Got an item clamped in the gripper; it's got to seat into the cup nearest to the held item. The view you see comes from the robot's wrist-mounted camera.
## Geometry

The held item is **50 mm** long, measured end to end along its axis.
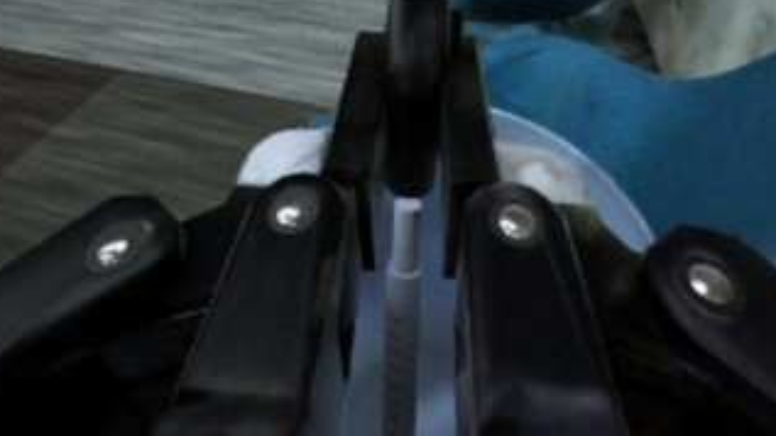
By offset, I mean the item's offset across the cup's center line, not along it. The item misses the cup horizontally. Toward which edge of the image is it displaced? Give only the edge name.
left

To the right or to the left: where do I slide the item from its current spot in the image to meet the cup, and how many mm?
To the right, 9.4 mm

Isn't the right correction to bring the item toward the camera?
Yes

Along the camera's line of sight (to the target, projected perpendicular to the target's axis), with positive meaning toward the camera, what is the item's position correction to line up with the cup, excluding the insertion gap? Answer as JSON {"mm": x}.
{"mm": 8.0}

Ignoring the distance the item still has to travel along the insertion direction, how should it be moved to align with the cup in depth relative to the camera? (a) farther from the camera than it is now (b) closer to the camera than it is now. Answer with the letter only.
b
